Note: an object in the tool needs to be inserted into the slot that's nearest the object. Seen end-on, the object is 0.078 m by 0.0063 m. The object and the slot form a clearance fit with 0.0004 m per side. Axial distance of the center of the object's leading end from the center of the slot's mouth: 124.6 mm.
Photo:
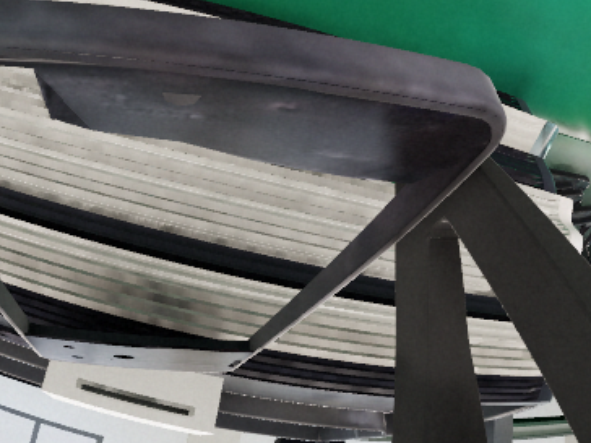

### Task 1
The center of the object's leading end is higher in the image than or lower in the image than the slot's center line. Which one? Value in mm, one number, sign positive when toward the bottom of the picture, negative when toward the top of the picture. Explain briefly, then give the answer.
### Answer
Leading end at [136, 361], slot at [135, 398]
Gap along the axis ≈ 124.6 mm
Pushed straight in, it lands at [132, 391]
Its miss has a component of 6.7 px toward the top of the picture
Scale that way ≈ 1.48 px/mm
Offset = 6.7 / 1.48 = 4.5 mm
Answer: -4.5
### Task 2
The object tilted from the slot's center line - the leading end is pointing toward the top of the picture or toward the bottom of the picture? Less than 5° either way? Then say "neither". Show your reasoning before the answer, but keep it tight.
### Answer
Leading end at [136, 361]
50 mm back along its center line: [139, 336]
If it were straight, that would be at [139, 336]
The difference has a component of 0.1 px toward the bottom of the picture
At about 3.08 px/mm, that's 0.1 / 3.08 = 0.0 mm
Its tail end leans asin(0.0 / 50) = 0° that way
Answer: neither
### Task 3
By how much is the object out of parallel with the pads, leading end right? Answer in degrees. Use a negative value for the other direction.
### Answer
0
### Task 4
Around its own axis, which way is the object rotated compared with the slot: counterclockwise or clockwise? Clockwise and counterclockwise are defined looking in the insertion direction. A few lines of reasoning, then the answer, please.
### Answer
Across its leading end, its midline runs from [50, 353] to [222, 366]
Matched to the slot, that would run from [53, 338] to [220, 381]
So it's rolled about 11° counterclockwise
Answer: counterclockwise
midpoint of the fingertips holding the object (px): [169, 113]
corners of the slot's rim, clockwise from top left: [77, 377], [195, 406], [193, 417], [74, 387]
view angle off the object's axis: 9°
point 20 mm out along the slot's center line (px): [135, 395]
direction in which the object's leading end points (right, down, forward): [-0.18, 0.57, 0.80]
